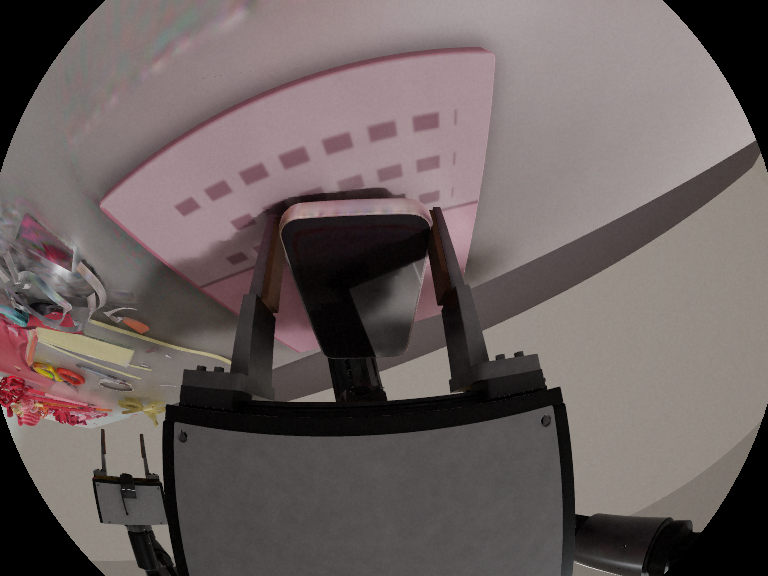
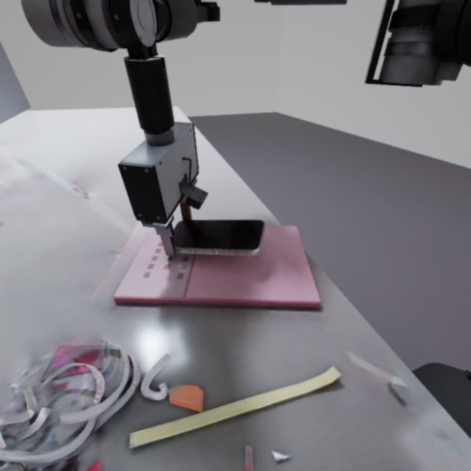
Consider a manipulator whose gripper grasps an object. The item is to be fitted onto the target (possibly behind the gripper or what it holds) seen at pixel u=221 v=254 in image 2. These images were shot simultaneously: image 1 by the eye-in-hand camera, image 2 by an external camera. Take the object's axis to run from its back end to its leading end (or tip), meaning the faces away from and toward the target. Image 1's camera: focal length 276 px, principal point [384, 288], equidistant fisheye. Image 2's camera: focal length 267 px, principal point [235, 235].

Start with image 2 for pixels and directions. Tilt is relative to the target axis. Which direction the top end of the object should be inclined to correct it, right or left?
It should be inclined to the right.

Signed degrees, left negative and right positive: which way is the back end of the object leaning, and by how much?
-10°

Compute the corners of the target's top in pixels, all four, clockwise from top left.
[154, 222], [296, 225], [321, 303], [111, 297]

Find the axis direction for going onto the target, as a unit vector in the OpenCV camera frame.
[-0.01, 0.84, 0.54]

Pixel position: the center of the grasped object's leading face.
[216, 239]

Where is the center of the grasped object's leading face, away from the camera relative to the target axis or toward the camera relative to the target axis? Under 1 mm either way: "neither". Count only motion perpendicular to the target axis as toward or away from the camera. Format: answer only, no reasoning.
away

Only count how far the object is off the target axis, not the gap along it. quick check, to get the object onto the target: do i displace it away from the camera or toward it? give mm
toward the camera, 12 mm

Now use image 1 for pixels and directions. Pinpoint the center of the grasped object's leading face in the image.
[360, 296]

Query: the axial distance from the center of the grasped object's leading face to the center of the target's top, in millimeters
25 mm

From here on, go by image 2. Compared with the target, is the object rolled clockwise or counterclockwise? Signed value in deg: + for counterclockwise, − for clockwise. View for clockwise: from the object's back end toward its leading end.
-11

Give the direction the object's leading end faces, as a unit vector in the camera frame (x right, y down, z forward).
[0.16, 0.75, 0.64]

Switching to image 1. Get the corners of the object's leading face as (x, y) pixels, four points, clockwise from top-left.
[278, 203], [431, 196], [404, 343], [325, 347]

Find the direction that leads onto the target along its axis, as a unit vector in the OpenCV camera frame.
[-0.24, -0.85, 0.47]

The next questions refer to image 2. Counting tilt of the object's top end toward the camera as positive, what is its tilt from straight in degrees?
7°

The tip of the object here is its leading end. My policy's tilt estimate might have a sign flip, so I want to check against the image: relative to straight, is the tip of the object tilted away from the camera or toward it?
The tip is tilted away from the camera.

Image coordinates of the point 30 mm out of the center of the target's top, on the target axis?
[221, 240]

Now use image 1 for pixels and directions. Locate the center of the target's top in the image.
[343, 277]

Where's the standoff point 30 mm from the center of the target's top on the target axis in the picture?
[349, 312]

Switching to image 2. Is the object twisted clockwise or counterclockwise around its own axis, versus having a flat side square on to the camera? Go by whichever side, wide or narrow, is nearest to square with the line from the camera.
clockwise

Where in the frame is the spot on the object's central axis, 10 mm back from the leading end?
[214, 234]

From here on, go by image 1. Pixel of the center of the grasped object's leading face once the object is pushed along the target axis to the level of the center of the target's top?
[354, 267]

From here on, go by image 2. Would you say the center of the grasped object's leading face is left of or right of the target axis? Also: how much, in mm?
left, 8 mm

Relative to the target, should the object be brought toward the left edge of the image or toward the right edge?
It should be brought toward the right edge.

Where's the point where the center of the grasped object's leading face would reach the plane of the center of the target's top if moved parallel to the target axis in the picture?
[216, 250]

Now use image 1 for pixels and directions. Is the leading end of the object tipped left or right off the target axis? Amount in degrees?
right, 10°
